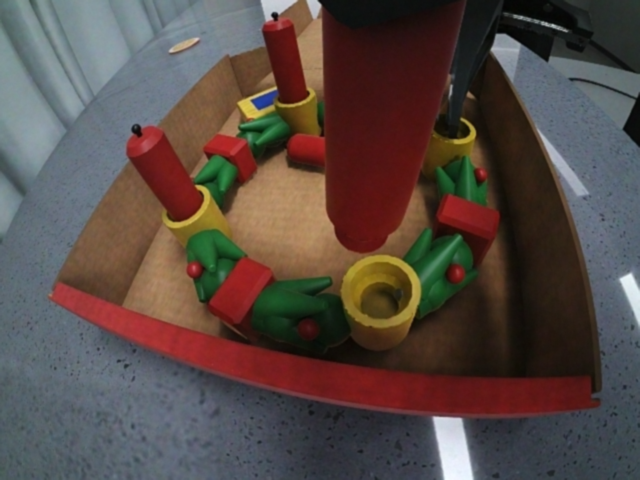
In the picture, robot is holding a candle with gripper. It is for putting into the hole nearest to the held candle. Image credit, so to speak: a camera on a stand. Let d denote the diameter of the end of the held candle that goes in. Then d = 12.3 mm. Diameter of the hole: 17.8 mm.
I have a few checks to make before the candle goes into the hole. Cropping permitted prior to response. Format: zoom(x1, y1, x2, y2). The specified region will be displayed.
zoom(250, 30, 600, 380)
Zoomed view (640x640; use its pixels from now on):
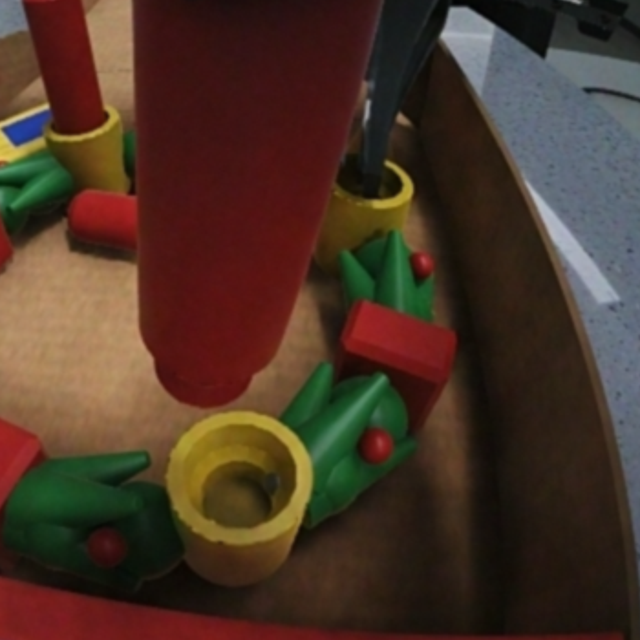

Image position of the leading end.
(203, 370)

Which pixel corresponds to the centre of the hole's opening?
(239, 474)

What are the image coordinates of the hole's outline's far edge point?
(239, 423)

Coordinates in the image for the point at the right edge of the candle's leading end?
(251, 373)

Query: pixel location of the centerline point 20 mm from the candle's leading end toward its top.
(221, 260)

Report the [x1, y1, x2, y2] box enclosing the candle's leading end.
[154, 330, 251, 413]

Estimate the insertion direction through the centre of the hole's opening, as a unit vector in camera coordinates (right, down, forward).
[0.14, 0.56, 0.82]

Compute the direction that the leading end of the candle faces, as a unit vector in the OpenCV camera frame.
[0.02, 0.50, 0.86]

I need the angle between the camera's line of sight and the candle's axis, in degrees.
32.2

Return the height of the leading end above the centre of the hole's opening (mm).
25

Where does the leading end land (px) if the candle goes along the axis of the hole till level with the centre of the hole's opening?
(207, 460)

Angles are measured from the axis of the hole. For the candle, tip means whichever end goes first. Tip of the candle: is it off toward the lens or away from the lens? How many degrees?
Away from the lens, 3.6°

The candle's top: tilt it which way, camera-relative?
Away from the camera.

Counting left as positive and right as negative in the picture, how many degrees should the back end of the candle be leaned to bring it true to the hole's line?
7.2°

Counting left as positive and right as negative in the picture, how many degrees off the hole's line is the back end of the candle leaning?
-7.2°

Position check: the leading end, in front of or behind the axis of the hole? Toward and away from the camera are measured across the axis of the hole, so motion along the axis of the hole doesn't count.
Behind

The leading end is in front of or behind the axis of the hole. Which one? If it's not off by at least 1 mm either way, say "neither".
Behind
